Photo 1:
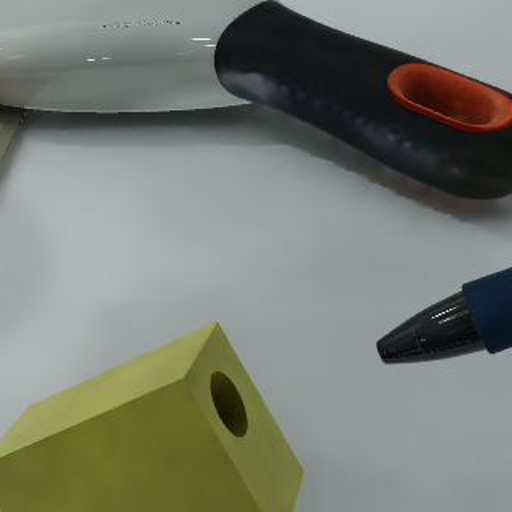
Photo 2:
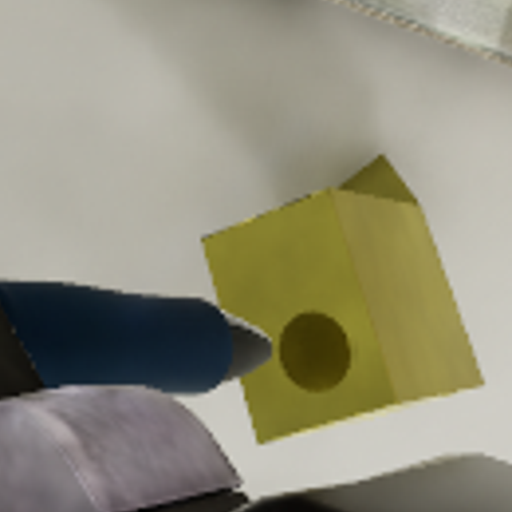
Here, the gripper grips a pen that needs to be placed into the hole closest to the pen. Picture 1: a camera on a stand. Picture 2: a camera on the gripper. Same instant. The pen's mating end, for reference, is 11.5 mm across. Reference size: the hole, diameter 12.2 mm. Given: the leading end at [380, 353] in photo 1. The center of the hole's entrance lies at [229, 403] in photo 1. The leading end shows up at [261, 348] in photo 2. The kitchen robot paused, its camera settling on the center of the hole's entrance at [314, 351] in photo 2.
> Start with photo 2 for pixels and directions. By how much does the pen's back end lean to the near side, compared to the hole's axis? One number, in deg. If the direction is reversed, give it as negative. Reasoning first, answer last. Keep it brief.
Leading end at [261, 348]
30 mm back along its center line: [122, 342]
If it were straight, that would be at [139, 357]
The difference has a component of 16.5 px to the far side
At about 7.45 px/mm, that's 16.5 / 7.45 = 2.2 mm
Its back end leans asin(2.2 / 30) = 4° that way, so its leading end points to the near side
Answer: -4
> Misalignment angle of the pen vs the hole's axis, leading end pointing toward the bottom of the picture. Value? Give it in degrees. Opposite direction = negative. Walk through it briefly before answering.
Leading end at [261, 348]
30 mm back along its center line: [122, 342]
If it were straight, that would be at [139, 357]
The difference has a component of 16.7 px toward the top of the picture
At about 9.34 px/mm, that's 16.7 / 9.34 = 1.8 mm
Its back end leans asin(1.8 / 30) = 3° that way, so its leading end points toward the bottom of the picture
Answer: 3
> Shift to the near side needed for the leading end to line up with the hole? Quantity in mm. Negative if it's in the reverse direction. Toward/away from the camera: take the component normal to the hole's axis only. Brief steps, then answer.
Photo 2: leading end at [261, 348], hole at [314, 351]
Photo 1: leading end at [380, 353], hole at [229, 403]
Let g be the gap along the axis, d the offset away from photo 2's camera, and s the offset downward in photo 2
s ≈ -1.0 mm
In photo 2 it looks 6.9 mm out along the axis: 0.41 g + 0.91 d + 0.01 s = 6.9
In photo 1 it looks 25.1 mm out along the axis: 0.92 g + 0.39 d - 0.05 s = 25.1
Solving: g = 29.7 mm, d = -5.8 mm
Answer: -5.8
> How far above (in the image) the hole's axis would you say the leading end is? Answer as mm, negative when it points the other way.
1.0
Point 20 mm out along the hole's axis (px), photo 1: [330, 361]
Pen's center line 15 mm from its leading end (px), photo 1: [472, 320]
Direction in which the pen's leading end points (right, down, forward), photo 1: [-0.87, 0.37, 0.33]
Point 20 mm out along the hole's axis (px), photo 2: [256, 356]
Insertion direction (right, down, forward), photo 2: [0.54, 0.20, 0.81]
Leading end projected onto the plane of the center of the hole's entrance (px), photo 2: [348, 342]
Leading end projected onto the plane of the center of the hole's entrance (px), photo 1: [220, 418]
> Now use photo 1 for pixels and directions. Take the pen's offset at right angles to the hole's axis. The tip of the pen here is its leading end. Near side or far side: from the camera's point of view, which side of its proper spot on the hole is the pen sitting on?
Near side
